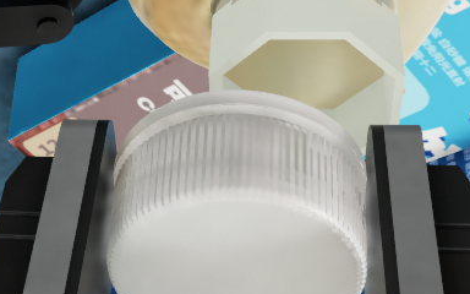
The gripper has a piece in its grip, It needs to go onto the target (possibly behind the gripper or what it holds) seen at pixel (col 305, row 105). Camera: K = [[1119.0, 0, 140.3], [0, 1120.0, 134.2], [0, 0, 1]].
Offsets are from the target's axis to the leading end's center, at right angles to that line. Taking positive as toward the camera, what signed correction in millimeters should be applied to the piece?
+1.6 mm
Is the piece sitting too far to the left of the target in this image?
Yes
